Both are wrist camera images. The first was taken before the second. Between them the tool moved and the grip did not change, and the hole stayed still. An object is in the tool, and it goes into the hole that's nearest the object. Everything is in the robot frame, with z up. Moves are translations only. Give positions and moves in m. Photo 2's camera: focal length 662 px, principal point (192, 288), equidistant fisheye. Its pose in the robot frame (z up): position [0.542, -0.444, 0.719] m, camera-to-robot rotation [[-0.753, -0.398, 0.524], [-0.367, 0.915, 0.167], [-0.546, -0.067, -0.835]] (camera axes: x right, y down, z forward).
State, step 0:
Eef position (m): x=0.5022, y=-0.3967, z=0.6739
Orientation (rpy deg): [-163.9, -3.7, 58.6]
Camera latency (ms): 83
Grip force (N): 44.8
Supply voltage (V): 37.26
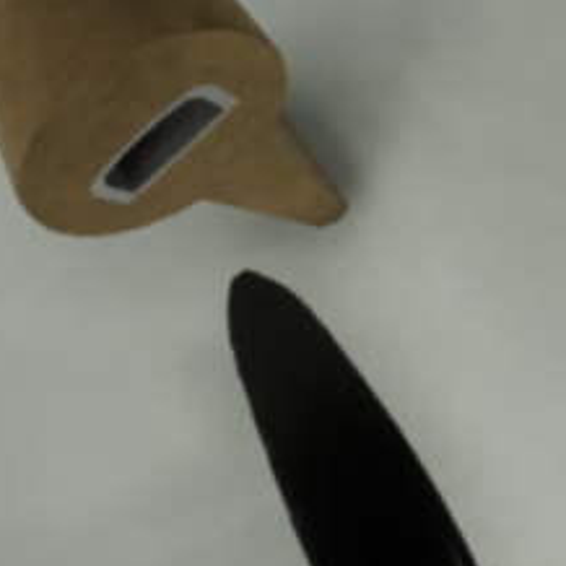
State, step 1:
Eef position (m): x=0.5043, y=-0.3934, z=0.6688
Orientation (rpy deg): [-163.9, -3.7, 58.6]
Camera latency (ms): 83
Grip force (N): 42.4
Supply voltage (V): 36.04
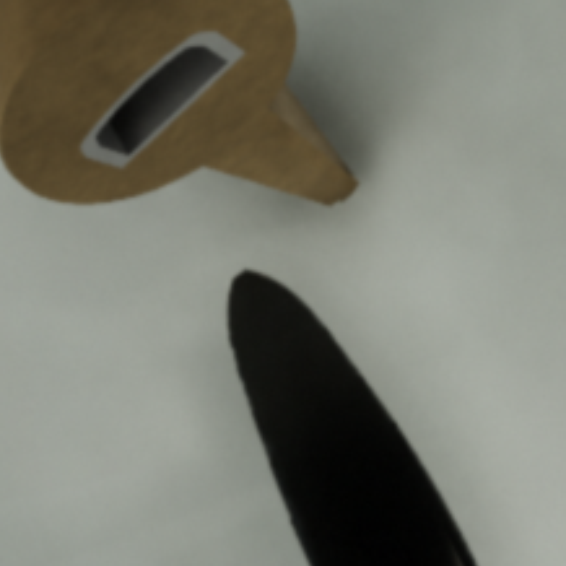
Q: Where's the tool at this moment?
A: x=0.5043, y=-0.3934, z=0.6688
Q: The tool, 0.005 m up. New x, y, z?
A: x=0.5043, y=-0.3934, z=0.6738
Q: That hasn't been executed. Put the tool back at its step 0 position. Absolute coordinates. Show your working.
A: Now at x=0.5043, y=-0.3934, z=0.6688
Move by x=-0.0021, y=-0.0033, z=0.0051
x: 0.5043 - 0.0021 = 0.5022
y: -0.3934 - 0.0033 = -0.3967
z: 0.6688 + 0.0051 = 0.6739
Answer: x=0.5022, y=-0.3967, z=0.6739
